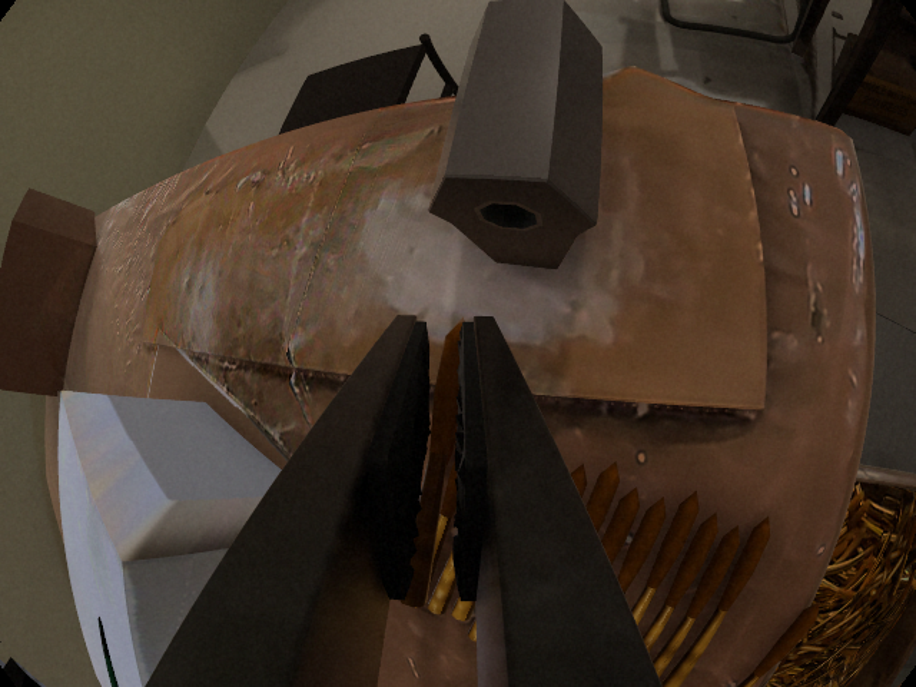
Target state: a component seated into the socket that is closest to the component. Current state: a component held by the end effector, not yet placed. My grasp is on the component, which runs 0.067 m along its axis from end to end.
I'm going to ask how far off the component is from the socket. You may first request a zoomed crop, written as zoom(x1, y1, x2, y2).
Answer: zoom(310, 110, 650, 450)
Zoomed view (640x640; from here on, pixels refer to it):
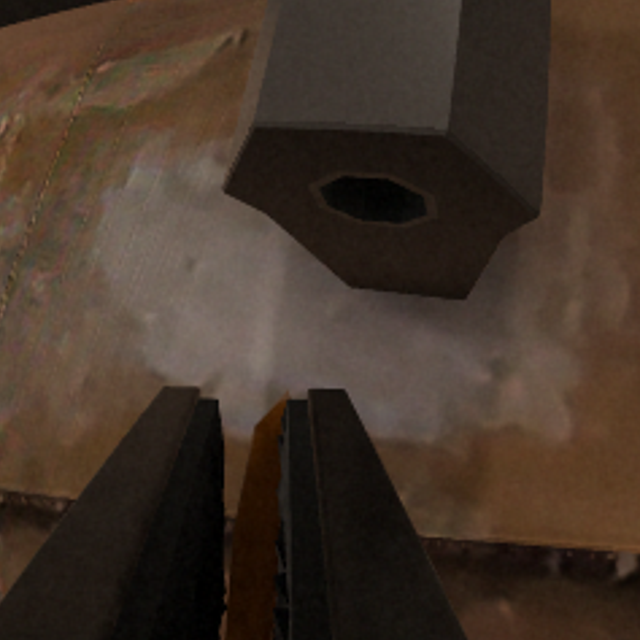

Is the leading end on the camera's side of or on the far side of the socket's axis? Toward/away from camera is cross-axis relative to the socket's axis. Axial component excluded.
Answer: Far side

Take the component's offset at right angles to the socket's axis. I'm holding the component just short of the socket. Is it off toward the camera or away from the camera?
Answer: It's off away from the camera.

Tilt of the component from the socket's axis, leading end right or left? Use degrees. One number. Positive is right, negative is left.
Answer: -0.5

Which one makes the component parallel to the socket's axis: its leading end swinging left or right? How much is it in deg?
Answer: 0.5 degrees right

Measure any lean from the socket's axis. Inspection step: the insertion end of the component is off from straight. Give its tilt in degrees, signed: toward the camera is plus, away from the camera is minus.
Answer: -3.9°

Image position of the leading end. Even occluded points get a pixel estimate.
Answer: (287, 389)

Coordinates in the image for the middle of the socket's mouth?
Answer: (373, 201)

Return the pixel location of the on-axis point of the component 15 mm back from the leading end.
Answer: (265, 516)

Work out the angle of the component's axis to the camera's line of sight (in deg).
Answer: 77.9

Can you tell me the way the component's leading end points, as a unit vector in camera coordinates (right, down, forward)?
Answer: [0.17, -0.97, 0.14]

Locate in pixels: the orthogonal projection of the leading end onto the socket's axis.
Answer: (342, 388)

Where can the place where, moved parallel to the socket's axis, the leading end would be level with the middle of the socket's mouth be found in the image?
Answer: (319, 218)

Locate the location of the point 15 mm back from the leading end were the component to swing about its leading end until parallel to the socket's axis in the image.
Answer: (264, 516)
